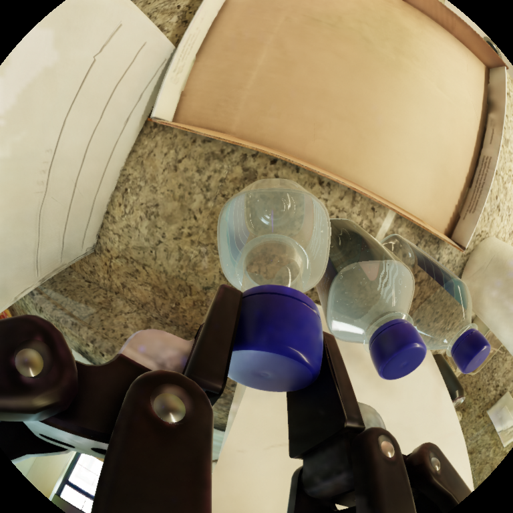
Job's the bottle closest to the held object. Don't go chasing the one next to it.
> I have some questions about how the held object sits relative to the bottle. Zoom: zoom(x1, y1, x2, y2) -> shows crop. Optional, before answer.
zoom(190, 280, 360, 450)
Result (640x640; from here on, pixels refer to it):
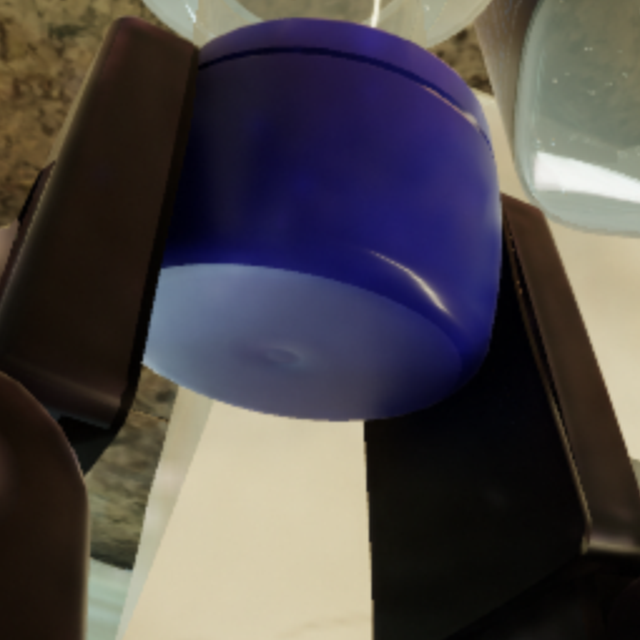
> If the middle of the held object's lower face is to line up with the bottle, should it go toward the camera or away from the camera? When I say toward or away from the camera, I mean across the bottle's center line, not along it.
toward
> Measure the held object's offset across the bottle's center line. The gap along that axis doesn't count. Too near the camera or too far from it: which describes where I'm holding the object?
Too far from it.
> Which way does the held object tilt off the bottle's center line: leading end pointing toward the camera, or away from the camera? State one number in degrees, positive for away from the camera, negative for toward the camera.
-12
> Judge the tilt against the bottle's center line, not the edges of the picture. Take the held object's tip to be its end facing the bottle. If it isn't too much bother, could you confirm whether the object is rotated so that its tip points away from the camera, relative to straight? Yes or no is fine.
No
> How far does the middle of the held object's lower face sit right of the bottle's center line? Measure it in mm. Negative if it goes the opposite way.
1.8
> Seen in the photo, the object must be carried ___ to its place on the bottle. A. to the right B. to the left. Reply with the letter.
B
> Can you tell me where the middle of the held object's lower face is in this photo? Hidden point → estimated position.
(326, 133)
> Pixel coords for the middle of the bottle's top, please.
(308, 51)
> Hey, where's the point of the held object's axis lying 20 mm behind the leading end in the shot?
(285, 336)
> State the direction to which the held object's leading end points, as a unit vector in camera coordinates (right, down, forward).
[0.20, -0.56, 0.80]
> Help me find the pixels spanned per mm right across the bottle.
10.4
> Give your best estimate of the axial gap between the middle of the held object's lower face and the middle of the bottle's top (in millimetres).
10.0 mm
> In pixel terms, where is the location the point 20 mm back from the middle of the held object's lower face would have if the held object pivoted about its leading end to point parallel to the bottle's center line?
(322, 309)
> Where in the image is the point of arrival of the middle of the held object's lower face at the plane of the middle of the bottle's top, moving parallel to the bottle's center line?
(326, 70)
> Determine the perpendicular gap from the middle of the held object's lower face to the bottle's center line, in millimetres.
2.8 mm
